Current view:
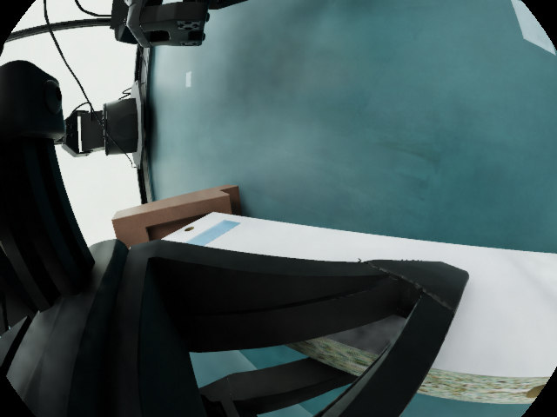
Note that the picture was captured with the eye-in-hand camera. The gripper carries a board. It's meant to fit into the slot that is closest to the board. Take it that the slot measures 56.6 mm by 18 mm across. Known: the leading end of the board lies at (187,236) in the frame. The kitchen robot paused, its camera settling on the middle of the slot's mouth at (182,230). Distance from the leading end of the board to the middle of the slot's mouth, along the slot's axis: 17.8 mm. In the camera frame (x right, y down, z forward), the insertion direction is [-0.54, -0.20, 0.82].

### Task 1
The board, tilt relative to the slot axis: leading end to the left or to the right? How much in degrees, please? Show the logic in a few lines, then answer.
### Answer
Leading end at (187,236)
50 mm back along its center line: (230,252)
If it were straight, that would be at (204,267)
The difference has a component of 30.3 px to the right
At about 1.89 px/mm, that's 30.3 / 1.89 = 16.0 mm
Its back end leans asin(16.0 / 50) = 19° that way, so its leading end points to the left
Answer: 19° left
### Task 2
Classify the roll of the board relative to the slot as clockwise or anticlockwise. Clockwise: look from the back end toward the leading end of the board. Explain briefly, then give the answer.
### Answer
Across its leading end, its midline runs from (155,254) to (215,221)
Matched to the slot, that would run from (153,249) to (217,225)
So it's rolled about 8° anticlockwise
Answer: Anticlockwise
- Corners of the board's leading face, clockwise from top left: (150,244), (213,211), (218,229), (159,264)
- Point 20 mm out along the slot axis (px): (186,238)
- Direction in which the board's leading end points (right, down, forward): [-0.77, -0.07, 0.63]
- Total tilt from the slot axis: 19°
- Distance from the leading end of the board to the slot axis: 0.9 mm
